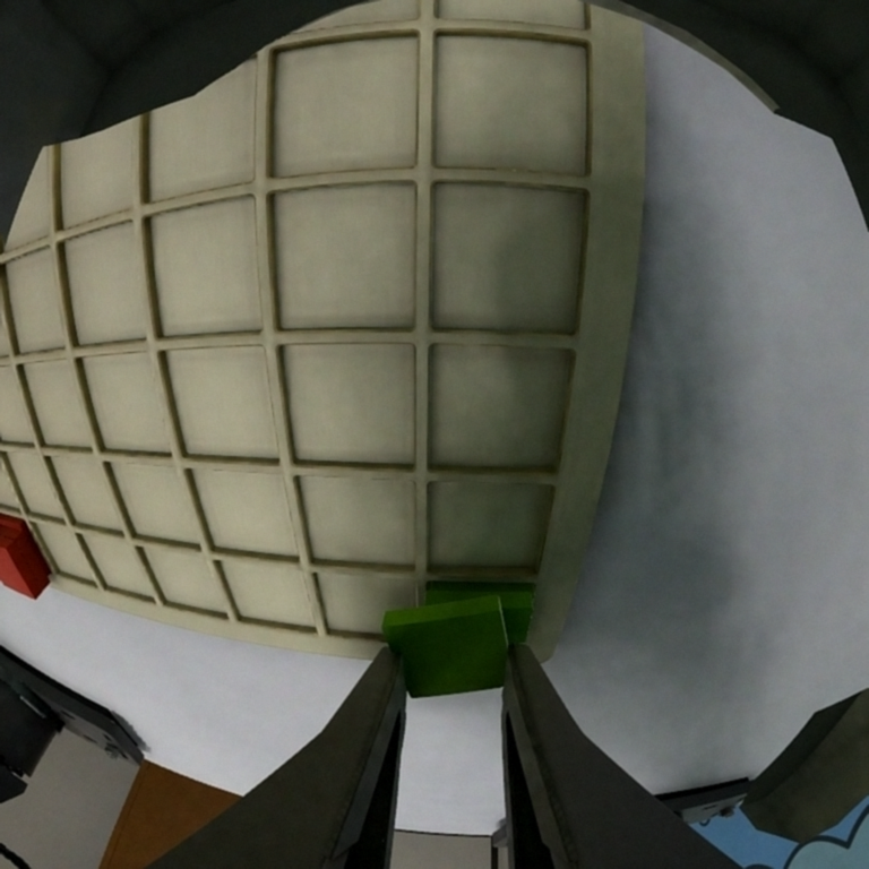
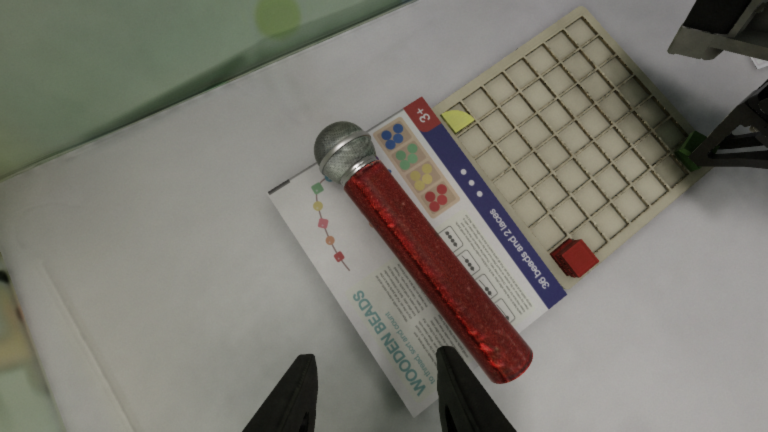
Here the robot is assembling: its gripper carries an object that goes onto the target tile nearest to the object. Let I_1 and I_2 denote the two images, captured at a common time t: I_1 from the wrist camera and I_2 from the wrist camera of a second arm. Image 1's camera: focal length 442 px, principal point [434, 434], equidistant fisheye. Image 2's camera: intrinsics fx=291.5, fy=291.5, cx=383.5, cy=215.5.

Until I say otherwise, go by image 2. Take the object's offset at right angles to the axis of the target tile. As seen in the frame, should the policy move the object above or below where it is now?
Below

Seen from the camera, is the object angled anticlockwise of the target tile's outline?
Yes

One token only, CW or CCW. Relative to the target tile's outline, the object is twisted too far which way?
CCW

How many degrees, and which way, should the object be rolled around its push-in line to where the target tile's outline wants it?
13° clockwise.

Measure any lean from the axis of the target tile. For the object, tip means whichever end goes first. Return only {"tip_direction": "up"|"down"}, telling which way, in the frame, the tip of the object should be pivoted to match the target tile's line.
{"tip_direction": "up"}

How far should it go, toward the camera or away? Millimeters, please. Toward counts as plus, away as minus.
-7.4 mm

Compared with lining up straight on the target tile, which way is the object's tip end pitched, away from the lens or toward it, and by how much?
Away from the lens, 2°

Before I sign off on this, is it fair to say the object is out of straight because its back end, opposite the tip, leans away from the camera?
No
